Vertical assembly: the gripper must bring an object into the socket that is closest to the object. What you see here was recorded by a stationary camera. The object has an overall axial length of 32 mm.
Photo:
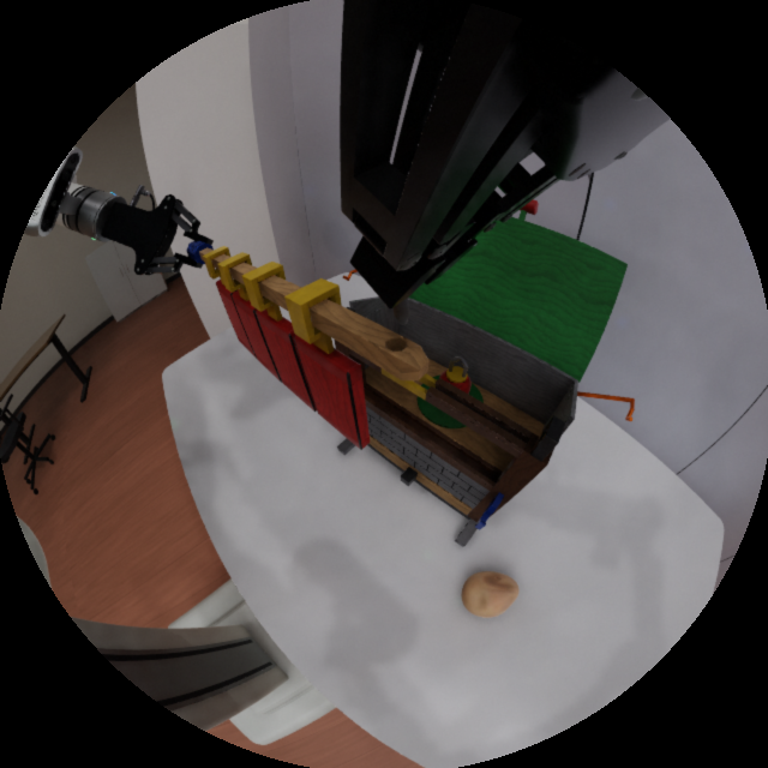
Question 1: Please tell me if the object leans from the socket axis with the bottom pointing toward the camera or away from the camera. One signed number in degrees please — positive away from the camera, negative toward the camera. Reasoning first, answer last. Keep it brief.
If it were straight, the object would be seen about 55° from end-on
It's seen about 58° from end-on
Its back end leans 58 - 55 = 3° away from the camera, so its bottom points toward the camera
=> -3
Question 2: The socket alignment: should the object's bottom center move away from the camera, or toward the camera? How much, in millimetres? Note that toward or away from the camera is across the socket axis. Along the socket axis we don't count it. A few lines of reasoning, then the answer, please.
Bottom at (403, 323), socket at (396, 344)
Gap along the axis ≈ 1.3 mm
Pushed straight in, it lands at (403, 327)
Its miss has a component of 17.2 px away from the camera
Scale that way ≈ 1.9 px/mm
Offset = 17.2 / 1.9 = 9.1 mm
=> 9.1 mm toward
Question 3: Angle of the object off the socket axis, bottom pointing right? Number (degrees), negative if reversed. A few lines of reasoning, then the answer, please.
Bottom at (403, 323)
10 mm back along its center line: (399, 297)
If it were straight, that would be at (403, 297)
The difference has a component of 4.5 px left
At about 3.25 px/mm, that's 4.5 / 3.25 = 1.4 mm
Its back end leans asin(1.4 / 10) = 8° that way, so its bottom points right
=> 8
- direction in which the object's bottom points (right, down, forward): [0.17, 0.71, 0.69]
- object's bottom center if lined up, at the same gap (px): (396, 340)
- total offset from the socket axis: 9.4 mm
